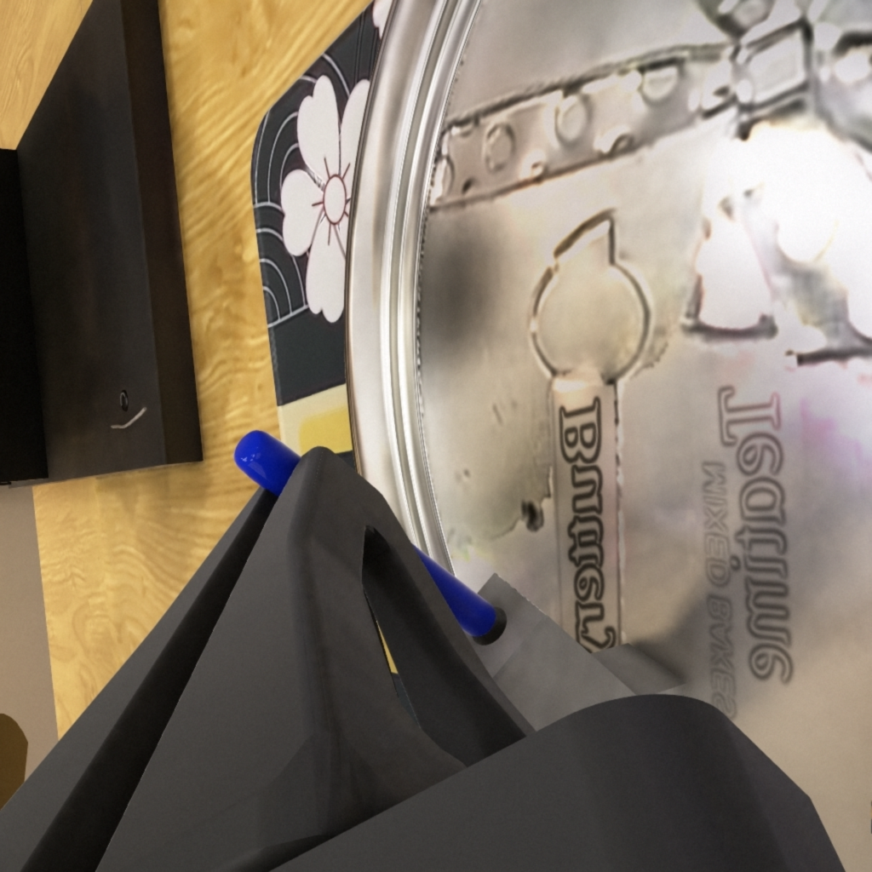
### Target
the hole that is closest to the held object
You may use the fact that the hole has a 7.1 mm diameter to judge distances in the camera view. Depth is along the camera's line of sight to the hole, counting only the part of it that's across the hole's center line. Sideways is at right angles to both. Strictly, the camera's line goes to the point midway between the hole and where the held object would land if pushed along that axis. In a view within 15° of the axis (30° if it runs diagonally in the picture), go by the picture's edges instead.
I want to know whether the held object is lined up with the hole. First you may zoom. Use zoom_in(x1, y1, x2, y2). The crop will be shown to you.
zoom_in(430, 560, 550, 680)
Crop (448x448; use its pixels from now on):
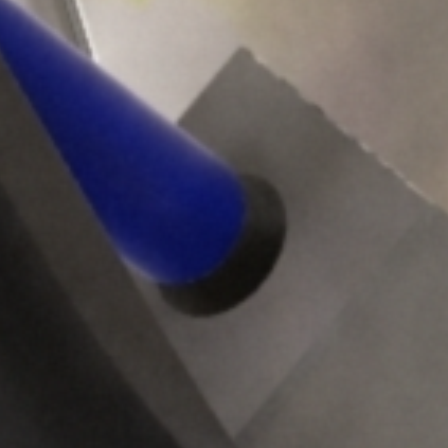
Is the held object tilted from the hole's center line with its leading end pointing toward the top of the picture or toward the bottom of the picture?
up
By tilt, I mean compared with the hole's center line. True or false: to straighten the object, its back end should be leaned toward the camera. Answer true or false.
false
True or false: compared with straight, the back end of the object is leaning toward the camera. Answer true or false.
true
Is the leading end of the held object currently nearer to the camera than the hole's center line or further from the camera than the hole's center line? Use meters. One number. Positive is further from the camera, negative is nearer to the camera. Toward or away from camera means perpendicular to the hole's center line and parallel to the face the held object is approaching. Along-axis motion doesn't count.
+0.0003
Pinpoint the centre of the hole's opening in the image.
(220, 244)
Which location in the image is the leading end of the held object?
(192, 224)
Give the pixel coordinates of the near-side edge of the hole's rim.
(265, 281)
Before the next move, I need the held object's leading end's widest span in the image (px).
138
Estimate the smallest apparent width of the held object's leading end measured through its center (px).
101
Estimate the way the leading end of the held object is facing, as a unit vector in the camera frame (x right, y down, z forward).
[0.58, 0.53, 0.62]
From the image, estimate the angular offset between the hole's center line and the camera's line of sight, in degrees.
45
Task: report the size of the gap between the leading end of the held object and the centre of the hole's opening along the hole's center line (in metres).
0.0018
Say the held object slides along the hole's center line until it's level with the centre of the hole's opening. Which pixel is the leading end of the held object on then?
(214, 243)
